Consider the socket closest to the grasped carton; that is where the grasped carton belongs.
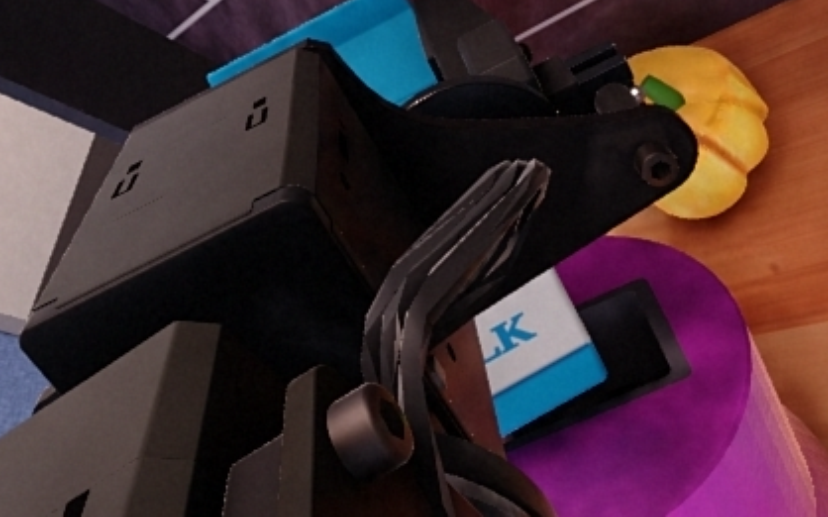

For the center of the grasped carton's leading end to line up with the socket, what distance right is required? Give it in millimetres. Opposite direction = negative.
14.3

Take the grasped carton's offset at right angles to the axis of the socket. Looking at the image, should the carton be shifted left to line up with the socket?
No

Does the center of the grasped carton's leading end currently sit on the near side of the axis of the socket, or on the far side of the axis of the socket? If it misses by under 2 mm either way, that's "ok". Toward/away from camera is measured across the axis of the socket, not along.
Near side

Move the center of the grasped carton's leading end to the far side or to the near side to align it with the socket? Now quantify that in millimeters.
3.0 mm to the far side

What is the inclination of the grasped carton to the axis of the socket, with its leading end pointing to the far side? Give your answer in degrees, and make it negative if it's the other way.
-10.5

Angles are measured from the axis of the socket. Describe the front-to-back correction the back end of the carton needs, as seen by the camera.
Leaning toward the camera

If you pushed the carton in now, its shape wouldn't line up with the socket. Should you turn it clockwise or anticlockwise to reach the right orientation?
Turn it clockwise.

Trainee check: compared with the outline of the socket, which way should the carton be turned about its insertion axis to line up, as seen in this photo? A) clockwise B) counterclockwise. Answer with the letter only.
A
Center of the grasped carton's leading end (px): (504, 395)
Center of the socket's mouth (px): (561, 366)
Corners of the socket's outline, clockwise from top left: (467, 360), (633, 288), (673, 373), (481, 452)
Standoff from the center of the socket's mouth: 5.0 mm
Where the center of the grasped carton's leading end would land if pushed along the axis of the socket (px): (514, 409)
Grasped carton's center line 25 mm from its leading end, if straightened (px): (456, 317)
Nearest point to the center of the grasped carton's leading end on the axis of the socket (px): (553, 351)
